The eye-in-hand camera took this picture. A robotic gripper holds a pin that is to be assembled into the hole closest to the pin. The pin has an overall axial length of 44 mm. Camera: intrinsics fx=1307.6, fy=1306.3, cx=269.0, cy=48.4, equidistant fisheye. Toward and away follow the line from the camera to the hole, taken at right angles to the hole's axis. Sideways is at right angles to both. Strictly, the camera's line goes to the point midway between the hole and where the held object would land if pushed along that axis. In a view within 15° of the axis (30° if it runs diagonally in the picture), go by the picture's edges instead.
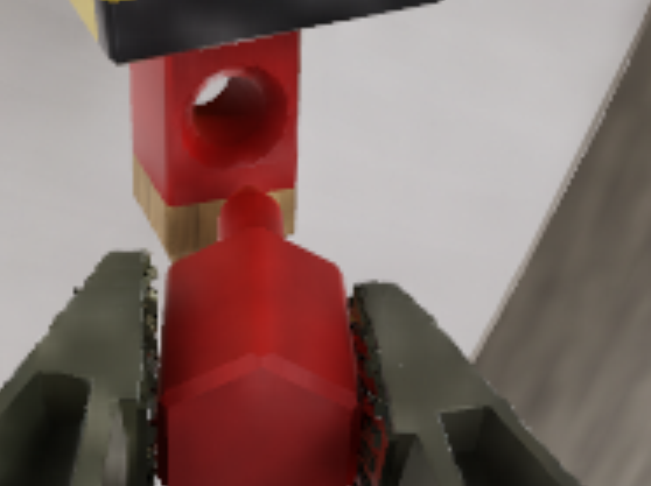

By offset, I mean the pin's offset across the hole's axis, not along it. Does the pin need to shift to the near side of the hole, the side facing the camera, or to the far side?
near

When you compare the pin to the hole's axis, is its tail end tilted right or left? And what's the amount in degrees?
left, 16 deg

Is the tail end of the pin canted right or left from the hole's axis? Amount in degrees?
left, 16 deg

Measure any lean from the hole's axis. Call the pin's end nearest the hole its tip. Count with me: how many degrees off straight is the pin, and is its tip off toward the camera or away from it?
11 degrees, away from the camera.

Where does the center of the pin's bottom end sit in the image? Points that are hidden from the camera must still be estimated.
(250, 196)

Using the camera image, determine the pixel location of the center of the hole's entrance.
(235, 118)

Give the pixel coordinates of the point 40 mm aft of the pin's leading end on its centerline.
(257, 420)

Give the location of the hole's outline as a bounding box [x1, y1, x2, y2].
[186, 70, 283, 165]

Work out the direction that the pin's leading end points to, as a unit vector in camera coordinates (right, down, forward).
[-0.03, -0.38, 0.92]

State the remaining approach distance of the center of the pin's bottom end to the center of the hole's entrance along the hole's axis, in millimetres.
3.4 mm

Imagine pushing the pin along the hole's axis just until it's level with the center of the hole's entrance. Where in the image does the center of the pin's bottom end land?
(239, 182)
